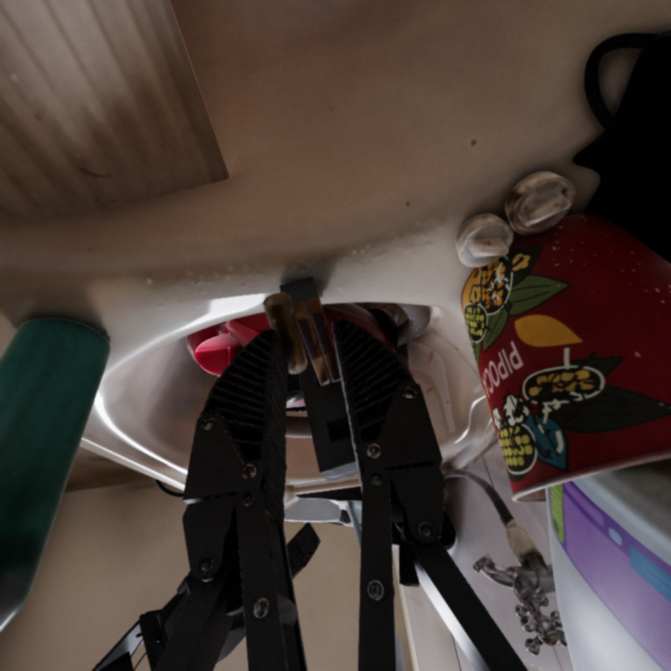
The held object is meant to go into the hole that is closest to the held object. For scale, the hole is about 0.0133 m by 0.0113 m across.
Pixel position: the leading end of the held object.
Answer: [329, 376]
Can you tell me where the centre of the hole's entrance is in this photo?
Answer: [324, 376]
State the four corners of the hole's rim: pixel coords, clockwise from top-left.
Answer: [312, 372], [333, 365], [337, 381], [316, 387]
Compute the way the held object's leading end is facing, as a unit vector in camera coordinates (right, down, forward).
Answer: [0.16, 0.66, 0.74]
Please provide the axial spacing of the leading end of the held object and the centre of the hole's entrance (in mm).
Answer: 16.0 mm
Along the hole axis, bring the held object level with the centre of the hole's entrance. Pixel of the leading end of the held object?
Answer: [334, 389]
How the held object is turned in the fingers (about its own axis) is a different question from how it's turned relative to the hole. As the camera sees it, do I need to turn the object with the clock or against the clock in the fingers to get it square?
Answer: with
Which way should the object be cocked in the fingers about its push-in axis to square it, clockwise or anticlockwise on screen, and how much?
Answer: clockwise, 7°
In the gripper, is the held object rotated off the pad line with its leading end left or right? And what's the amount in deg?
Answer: right, 4°
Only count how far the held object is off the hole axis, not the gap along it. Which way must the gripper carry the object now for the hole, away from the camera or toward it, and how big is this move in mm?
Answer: Away from the camera, 10.5 mm.
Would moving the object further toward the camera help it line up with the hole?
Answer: No
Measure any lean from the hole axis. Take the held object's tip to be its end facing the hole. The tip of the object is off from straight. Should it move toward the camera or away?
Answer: away
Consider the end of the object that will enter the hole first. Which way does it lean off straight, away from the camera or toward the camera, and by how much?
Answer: Toward the camera, 6°
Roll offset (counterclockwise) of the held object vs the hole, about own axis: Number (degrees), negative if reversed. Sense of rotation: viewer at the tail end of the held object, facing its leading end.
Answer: 0
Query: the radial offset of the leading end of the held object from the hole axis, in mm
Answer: 10.8 mm
